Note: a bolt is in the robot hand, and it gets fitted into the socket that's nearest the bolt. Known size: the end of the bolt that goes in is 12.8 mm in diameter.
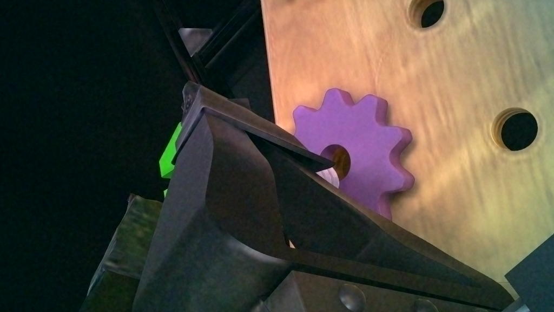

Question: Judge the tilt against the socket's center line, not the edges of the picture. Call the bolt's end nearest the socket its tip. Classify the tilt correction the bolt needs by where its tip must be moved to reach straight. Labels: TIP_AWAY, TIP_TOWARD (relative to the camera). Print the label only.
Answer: TIP_AWAY
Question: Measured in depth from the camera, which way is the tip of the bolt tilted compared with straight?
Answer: Toward the camera
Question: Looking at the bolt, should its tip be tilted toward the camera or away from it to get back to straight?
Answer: away
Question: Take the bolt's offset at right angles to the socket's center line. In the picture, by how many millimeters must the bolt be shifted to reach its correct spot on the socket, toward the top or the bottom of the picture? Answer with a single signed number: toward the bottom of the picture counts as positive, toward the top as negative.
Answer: -6 mm
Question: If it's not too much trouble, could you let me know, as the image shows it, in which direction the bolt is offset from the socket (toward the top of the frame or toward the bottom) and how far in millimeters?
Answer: Toward the bottom of the frame, 6 mm
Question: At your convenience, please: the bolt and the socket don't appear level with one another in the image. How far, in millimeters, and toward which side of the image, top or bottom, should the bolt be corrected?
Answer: Toward the top, 6 mm
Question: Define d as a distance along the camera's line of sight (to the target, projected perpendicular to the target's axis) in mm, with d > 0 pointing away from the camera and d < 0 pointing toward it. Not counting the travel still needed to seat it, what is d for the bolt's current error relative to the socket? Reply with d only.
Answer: -2
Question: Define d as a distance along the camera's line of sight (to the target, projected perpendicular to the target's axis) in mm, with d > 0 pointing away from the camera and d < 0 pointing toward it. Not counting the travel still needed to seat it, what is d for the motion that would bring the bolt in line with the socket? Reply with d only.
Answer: 2
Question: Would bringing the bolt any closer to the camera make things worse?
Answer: Yes
